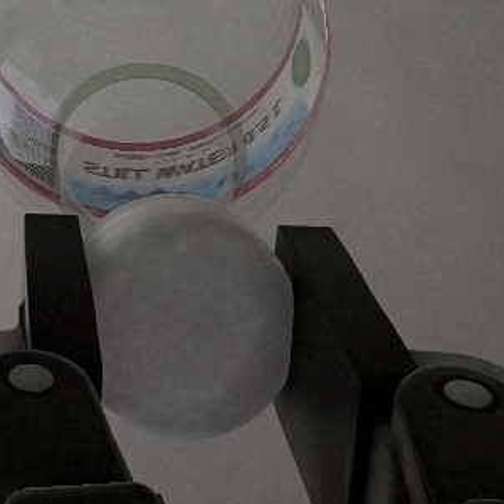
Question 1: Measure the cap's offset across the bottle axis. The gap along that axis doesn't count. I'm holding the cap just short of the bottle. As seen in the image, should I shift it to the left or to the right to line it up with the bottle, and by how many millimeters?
To the left, 2.2 mm
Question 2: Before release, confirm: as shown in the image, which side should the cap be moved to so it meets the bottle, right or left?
Left
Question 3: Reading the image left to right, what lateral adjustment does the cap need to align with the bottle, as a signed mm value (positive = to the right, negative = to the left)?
-2.2 mm
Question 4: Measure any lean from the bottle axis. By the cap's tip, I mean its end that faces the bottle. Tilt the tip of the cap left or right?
Right
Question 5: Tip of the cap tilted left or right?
Left
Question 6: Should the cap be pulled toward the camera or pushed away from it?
pulled
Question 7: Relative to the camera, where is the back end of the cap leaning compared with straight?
Toward the camera
